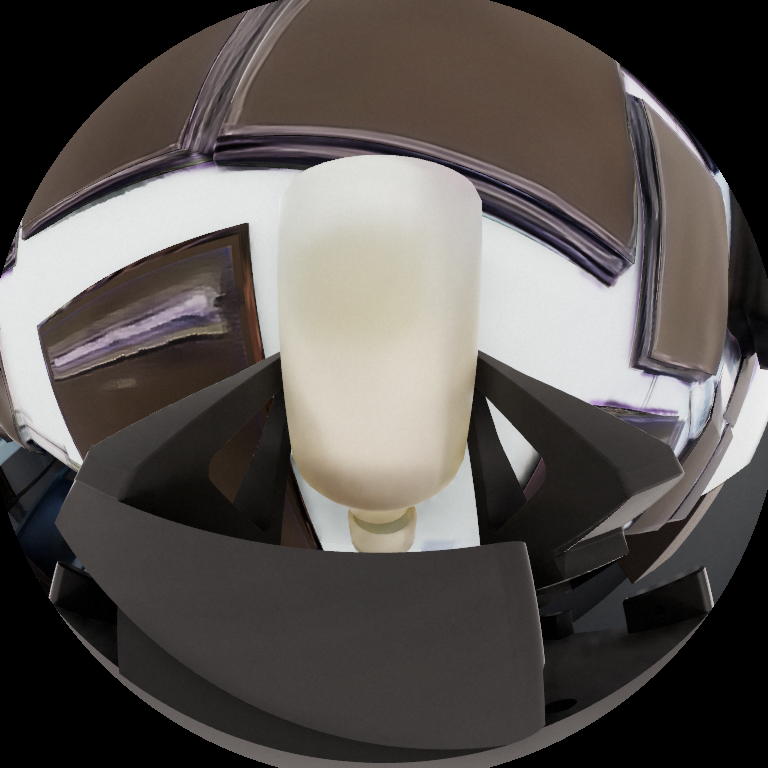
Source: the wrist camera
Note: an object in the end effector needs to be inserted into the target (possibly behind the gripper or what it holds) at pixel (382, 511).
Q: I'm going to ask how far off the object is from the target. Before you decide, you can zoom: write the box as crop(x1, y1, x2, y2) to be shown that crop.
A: crop(260, 280, 560, 580)
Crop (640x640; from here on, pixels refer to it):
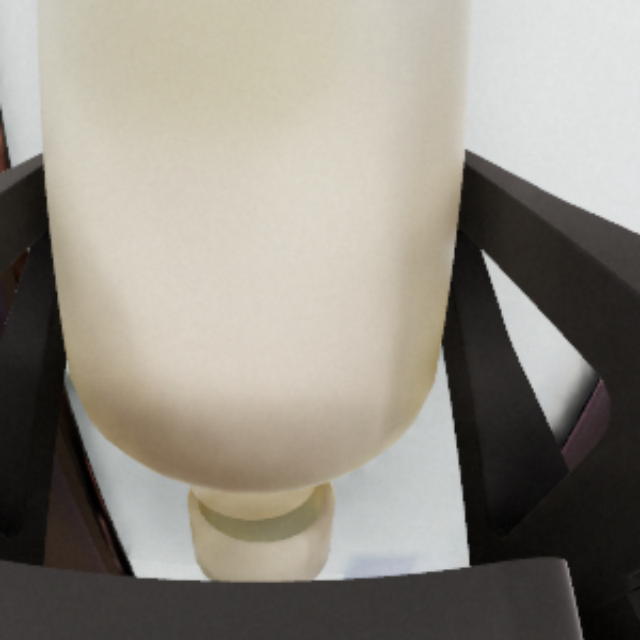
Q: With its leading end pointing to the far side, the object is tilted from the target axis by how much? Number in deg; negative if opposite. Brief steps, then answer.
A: If it were straight, the object would be seen about 45° from end-on
It's seen about 45° from end-on
Its back end leans 45 - 45 = 0°
=> 0
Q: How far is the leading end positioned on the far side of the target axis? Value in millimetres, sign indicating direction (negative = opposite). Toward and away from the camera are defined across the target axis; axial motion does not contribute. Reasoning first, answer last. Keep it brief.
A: Leading end at (252, 472), target at (261, 493)
Gap along the axis ≈ 6.0 mm
Pushed straight in, it lands at (253, 492)
Its miss has a component of 0.6 px to the far side
Scale that way ≈ 3.47 px/mm
Offset = 0.6 / 3.47 = 0.2 mm
=> +0.2
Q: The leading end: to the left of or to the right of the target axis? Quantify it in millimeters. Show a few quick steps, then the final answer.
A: Leading end at (252, 472), target at (261, 493)
Gap along the axis ≈ 6.0 mm
Pushed straight in, it lands at (253, 492)
Its miss has a component of 8.6 px left
Scale that way ≈ 4.89 px/mm
Offset = 8.6 / 4.89 = 1.8 mm
=> 1.8 mm left
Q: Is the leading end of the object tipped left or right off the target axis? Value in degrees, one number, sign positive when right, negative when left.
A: -1
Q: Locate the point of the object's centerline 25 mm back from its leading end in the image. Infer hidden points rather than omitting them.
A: (252, 371)
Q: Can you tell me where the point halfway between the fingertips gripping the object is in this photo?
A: (253, 170)
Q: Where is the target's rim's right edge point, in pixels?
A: (326, 491)
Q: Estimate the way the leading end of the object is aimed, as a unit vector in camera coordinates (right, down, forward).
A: [-0.01, 0.94, 0.34]
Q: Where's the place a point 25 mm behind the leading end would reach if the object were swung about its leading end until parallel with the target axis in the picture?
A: (251, 372)
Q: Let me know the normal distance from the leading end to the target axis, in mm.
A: 1.8
